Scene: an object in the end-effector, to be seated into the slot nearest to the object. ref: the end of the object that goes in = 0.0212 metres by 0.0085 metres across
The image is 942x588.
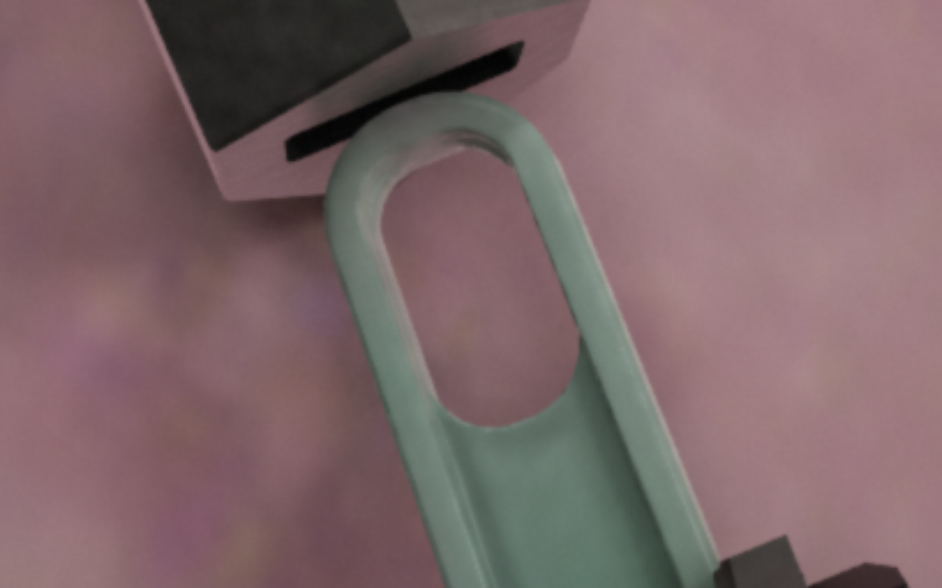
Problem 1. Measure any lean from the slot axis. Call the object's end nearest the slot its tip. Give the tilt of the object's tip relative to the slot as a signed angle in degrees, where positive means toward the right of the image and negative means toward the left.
+4°
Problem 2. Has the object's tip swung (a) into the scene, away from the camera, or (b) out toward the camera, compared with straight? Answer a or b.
a
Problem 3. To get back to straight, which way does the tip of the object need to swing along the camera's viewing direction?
Toward the camera
